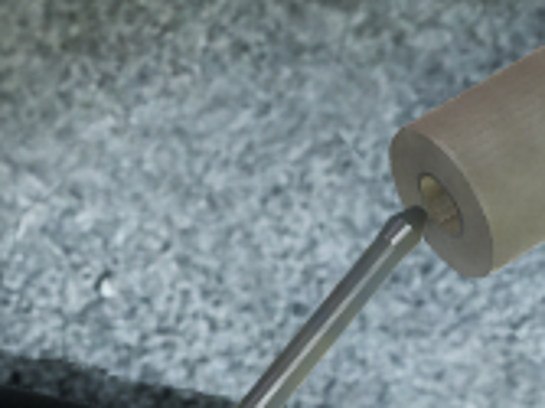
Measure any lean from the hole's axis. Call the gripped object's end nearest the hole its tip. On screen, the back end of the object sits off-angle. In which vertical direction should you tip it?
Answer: Up
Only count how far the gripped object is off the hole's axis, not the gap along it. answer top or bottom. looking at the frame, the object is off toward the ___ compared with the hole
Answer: top
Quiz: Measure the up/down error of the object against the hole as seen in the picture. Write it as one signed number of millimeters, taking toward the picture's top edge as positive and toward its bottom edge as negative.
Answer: +0.7 mm
